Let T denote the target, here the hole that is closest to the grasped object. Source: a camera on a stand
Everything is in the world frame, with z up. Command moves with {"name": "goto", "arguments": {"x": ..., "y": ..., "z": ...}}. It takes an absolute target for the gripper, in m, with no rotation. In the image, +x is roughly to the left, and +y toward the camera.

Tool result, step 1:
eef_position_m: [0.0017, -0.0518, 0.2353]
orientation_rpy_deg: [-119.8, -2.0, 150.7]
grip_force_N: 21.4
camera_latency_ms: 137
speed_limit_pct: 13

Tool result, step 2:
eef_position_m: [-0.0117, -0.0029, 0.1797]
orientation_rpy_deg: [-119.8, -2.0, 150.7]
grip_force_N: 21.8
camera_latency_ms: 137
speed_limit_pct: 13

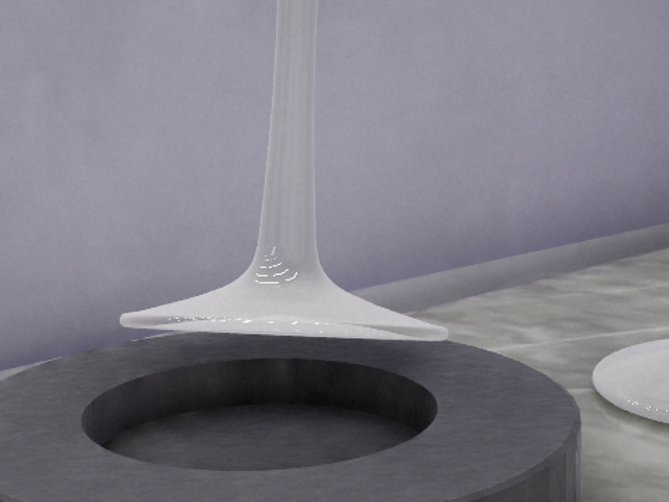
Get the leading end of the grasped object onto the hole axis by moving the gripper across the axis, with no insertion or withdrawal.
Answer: {"name": "goto", "arguments": {"x": -0.0053, "y": 0.0181, "z": 0.1797}}

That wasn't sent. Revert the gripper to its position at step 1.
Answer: {"name": "goto", "arguments": {"x": 0.0017, "y": -0.0518, "z": 0.2353}}
